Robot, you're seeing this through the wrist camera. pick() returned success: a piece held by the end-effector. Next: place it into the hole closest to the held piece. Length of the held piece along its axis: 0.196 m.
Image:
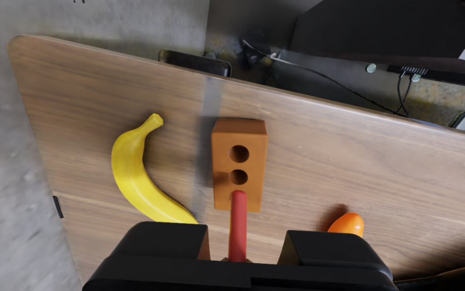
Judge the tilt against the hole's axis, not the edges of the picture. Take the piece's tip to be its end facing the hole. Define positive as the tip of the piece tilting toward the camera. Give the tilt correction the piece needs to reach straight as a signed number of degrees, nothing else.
-20
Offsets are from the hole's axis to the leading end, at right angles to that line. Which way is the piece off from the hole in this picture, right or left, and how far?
Right, 2.2 mm
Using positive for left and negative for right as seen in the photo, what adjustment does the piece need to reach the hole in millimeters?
+2.2 mm
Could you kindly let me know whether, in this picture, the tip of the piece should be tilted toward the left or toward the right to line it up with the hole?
The tip should be tilted toward the left.
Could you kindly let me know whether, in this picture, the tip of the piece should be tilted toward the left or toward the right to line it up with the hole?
The tip should be tilted toward the left.
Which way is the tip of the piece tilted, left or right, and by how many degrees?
Right, 2 degrees
